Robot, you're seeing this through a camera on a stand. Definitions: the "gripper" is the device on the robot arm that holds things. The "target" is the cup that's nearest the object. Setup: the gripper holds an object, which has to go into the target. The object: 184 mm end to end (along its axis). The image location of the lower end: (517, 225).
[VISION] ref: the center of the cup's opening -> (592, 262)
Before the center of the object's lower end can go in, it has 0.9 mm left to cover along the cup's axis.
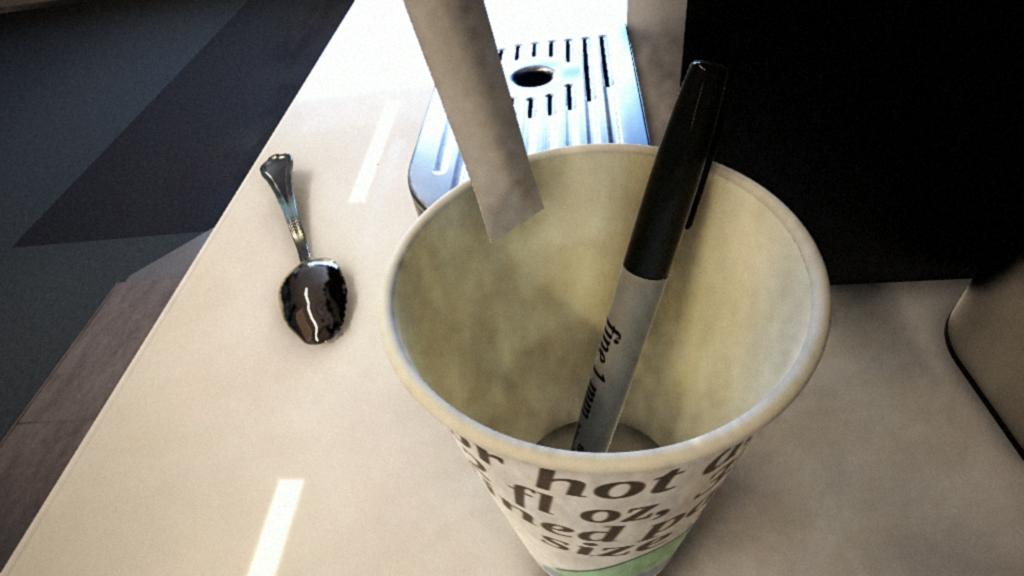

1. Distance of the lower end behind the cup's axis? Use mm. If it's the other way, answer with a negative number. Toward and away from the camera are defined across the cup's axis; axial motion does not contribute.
13

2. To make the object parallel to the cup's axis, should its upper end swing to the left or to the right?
Right

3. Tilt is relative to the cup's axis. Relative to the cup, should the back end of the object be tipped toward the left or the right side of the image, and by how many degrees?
Toward the right side, 7 degrees
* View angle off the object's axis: 52 degrees
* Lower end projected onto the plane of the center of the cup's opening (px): (518, 228)
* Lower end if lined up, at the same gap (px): (592, 259)
